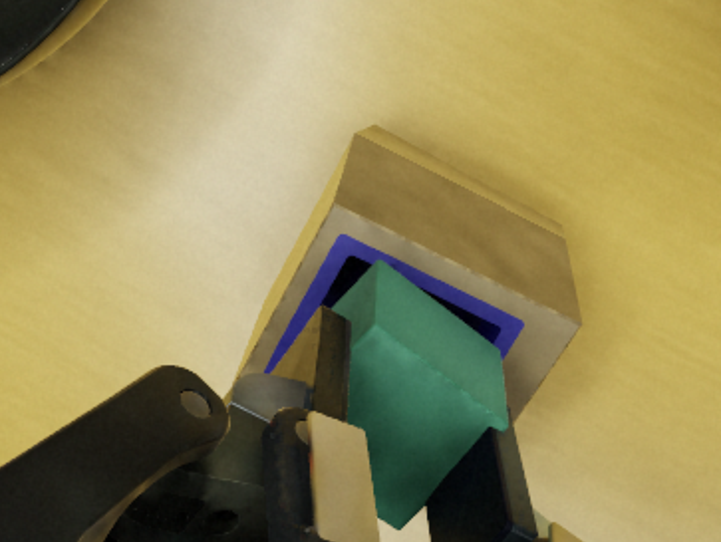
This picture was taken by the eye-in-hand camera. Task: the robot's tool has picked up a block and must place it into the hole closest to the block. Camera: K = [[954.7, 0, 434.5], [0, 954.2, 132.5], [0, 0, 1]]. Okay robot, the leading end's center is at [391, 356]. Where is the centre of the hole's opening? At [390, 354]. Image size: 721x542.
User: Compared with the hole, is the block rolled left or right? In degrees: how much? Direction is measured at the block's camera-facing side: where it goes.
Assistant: 14 degrees right
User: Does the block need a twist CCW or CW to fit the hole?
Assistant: It needs a 14° twist CCW.
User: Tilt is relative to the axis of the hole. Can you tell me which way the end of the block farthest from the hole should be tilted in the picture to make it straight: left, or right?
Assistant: Left
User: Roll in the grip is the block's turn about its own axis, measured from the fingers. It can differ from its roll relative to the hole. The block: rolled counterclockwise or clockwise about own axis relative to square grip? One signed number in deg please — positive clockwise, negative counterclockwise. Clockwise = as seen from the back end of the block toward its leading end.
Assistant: 8
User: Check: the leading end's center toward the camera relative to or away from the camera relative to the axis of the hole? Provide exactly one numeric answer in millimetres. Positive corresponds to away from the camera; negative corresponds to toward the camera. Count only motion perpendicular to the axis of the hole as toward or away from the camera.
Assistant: -2
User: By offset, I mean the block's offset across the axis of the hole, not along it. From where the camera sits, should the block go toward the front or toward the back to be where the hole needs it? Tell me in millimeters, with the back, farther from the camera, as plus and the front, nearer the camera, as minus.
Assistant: +2 mm
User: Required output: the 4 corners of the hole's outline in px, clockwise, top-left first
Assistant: [349, 253], [506, 329], [428, 448], [278, 379]
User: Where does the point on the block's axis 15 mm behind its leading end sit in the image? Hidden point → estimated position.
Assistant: [391, 399]
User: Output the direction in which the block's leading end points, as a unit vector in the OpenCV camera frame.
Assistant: [-0.05, -0.35, 0.93]
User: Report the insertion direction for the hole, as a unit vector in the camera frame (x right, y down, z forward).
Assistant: [0.03, -0.36, 0.93]
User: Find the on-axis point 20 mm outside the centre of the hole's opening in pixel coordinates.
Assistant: [382, 413]
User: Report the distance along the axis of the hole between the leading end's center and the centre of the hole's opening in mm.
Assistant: 3 mm
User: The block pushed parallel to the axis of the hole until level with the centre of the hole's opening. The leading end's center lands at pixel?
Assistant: [392, 348]
